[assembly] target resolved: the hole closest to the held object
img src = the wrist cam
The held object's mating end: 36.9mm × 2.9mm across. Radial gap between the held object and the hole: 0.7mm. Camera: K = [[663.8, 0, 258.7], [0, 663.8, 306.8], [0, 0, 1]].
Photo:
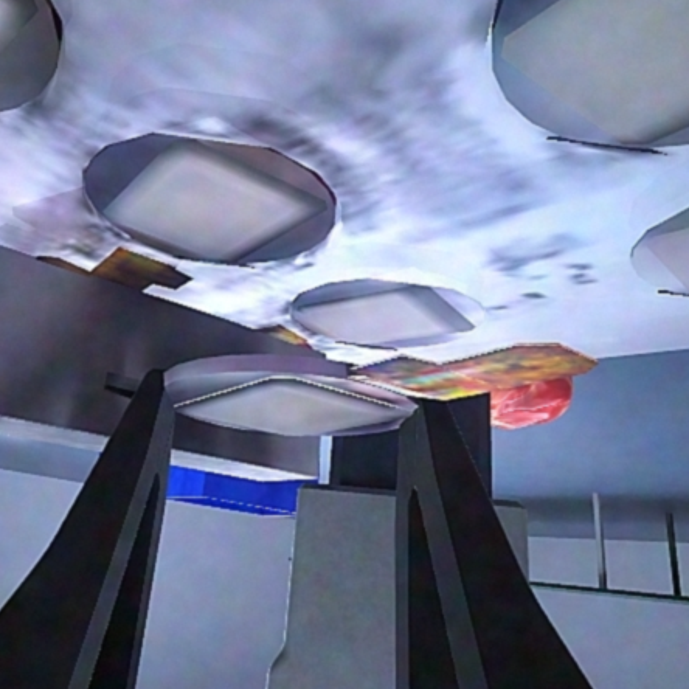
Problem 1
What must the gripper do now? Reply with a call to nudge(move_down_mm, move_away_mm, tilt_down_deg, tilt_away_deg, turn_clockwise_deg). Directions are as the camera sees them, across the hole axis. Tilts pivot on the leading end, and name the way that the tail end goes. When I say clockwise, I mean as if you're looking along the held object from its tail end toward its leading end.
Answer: nudge(-5.0, 6.8, 0, 2, 0)
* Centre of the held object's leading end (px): (221, 419)
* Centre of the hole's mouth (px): (185, 401)
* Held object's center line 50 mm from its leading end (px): (424, 377)
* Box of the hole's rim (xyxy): [104, 372, 257, 423]
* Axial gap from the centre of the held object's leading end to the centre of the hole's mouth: 23 mm
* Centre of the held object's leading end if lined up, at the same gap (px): (245, 386)
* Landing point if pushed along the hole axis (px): (163, 430)
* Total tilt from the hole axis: 2 degrees
